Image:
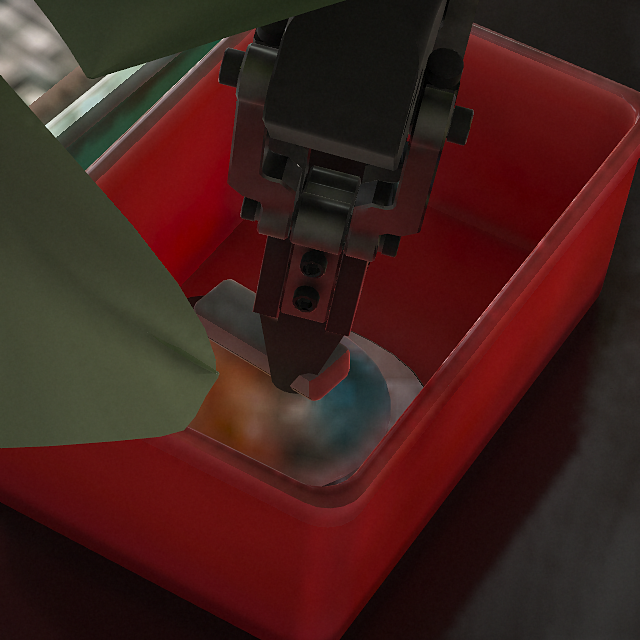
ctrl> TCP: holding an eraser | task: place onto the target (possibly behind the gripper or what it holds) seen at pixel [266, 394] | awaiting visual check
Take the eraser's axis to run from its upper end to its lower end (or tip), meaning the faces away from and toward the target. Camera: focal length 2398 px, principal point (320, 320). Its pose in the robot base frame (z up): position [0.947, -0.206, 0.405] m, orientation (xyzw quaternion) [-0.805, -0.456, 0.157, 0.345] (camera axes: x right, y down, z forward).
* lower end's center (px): (271, 353)
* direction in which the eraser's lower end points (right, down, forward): [-0.01, 0.71, 0.70]
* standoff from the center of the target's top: 13 mm
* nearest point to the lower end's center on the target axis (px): (269, 354)
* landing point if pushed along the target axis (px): (268, 394)

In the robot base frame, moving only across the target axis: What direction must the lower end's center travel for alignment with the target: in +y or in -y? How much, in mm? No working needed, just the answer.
0 mm

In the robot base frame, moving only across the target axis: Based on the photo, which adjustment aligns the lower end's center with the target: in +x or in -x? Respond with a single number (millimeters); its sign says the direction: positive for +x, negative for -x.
0

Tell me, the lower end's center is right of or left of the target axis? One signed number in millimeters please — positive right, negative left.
0

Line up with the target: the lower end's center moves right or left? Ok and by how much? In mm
0 mm

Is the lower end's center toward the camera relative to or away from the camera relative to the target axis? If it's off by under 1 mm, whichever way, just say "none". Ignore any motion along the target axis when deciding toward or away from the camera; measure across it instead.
none

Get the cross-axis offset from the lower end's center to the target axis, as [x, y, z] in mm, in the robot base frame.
[0.0, -0.5, 0.0]

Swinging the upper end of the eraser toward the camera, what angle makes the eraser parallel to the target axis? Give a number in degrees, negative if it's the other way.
0.7

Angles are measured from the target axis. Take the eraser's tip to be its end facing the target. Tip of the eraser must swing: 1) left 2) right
1

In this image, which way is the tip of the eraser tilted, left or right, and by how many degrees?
Right, 3.1 degrees

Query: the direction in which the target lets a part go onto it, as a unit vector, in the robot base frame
[0.00, 0.00, -1.00]
